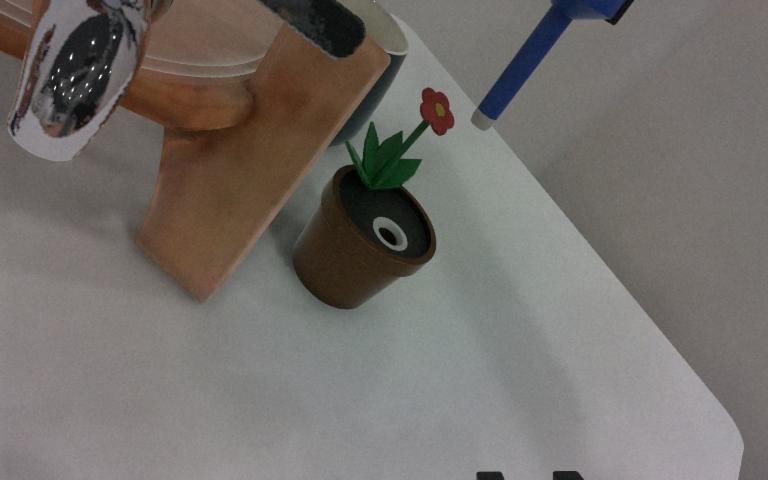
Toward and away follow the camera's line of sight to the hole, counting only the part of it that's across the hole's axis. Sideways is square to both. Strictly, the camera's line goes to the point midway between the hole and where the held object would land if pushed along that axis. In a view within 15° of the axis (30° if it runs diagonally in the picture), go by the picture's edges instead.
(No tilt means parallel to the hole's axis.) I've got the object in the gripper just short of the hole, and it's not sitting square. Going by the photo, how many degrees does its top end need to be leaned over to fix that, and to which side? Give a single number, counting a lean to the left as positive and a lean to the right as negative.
-7°
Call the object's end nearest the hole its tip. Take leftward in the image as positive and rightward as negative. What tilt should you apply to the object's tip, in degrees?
7°
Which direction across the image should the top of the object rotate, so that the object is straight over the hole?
Right
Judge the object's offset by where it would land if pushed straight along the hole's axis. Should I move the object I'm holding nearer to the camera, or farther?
I should move it nearer.
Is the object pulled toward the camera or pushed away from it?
pushed
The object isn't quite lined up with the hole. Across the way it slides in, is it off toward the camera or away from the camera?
away
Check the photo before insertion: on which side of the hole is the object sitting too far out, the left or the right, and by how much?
The left, 6.0 mm
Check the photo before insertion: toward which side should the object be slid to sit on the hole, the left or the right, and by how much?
The right, 6.0 mm
